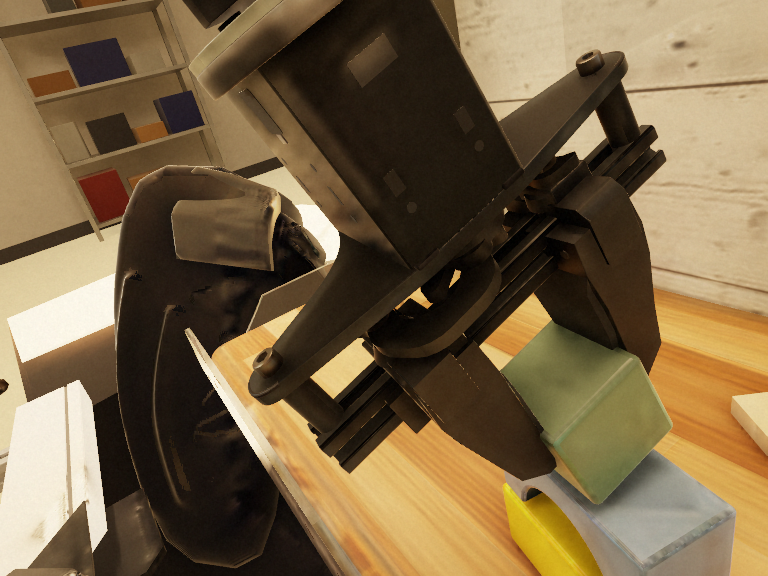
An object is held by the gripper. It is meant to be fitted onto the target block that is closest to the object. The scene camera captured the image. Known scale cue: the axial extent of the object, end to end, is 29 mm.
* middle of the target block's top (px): (596, 456)
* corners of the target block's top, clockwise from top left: (492, 418), (566, 382), (740, 508), (642, 569)
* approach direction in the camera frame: [0.23, 0.88, 0.42]
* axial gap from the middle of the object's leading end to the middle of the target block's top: 0.0074 m
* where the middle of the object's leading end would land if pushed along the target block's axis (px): (596, 456)

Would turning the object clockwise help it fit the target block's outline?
Yes.

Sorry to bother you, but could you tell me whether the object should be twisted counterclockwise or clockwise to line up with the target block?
Clockwise

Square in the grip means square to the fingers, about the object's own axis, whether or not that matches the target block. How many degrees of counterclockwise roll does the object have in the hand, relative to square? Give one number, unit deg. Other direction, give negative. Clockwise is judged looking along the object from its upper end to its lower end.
-1

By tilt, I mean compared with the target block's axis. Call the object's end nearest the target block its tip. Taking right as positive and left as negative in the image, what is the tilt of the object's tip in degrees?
17°

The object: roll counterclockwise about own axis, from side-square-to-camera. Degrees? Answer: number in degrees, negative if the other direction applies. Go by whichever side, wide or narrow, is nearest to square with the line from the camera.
19

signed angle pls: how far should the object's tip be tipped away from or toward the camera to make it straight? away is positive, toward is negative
-14°
